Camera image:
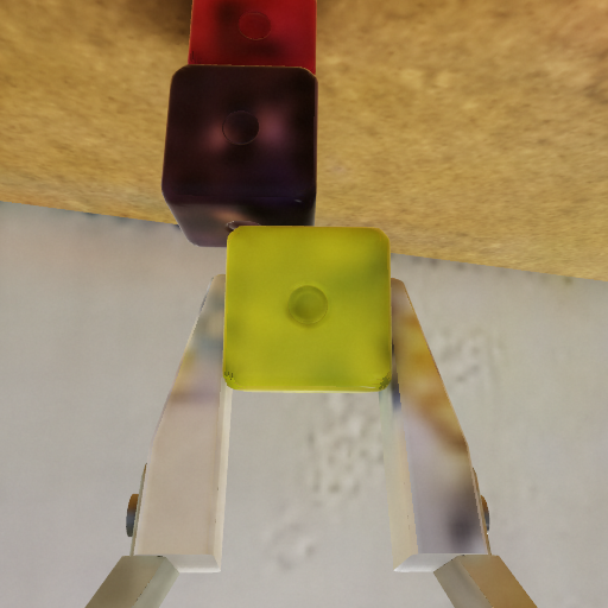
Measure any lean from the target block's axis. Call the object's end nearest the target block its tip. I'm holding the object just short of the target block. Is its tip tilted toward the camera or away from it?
Toward the camera.

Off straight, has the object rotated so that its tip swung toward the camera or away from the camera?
Toward the camera

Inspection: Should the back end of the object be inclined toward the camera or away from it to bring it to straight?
The back end should be inclined 4° toward the camera.

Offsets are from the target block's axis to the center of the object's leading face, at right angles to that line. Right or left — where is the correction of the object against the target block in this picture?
Left

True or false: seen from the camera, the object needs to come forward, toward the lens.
False

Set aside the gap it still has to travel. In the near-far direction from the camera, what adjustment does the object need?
Move it farther from the camera.

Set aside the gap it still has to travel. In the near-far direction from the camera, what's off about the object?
It's too near the camera.
